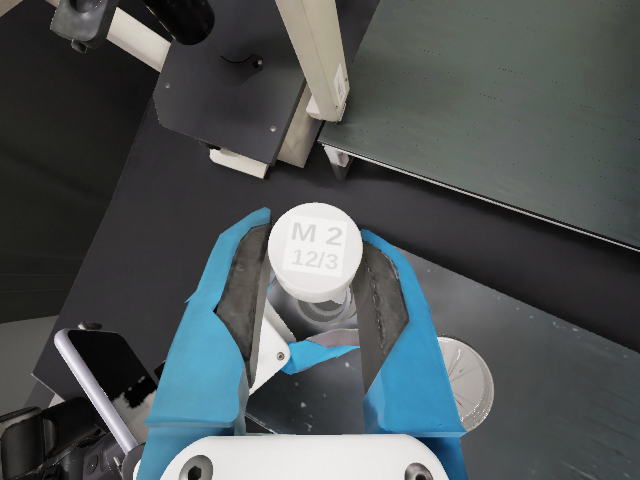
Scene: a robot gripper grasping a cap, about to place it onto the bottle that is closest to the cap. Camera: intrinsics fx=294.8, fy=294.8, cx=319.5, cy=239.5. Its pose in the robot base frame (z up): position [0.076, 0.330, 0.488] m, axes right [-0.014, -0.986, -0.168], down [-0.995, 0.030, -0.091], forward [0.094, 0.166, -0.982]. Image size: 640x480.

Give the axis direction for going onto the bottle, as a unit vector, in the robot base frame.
[0.00, 0.00, -1.00]
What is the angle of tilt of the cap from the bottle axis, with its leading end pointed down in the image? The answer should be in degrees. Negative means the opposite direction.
12.7
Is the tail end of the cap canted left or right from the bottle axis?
Right
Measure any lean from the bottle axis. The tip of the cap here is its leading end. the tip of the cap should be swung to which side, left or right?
right
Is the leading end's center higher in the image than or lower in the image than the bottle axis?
Higher
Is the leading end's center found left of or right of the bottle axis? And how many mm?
Right, 2.0 mm
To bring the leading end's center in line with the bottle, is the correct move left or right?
Left
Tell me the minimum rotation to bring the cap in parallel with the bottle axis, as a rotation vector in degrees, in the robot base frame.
[-11, -13, 0]
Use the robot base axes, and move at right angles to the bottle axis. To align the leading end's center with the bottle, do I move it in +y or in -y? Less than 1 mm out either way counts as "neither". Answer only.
+y
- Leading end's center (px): [315, 260]
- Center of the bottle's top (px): [321, 296]
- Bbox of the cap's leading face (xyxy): [274, 222, 356, 302]
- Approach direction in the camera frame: [0.17, 0.09, 0.98]
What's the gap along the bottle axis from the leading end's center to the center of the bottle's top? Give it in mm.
Can't tell exactly from nearly end-on: roughly 21 to 40 mm. A side view would settle it.
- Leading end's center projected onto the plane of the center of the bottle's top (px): [325, 261]
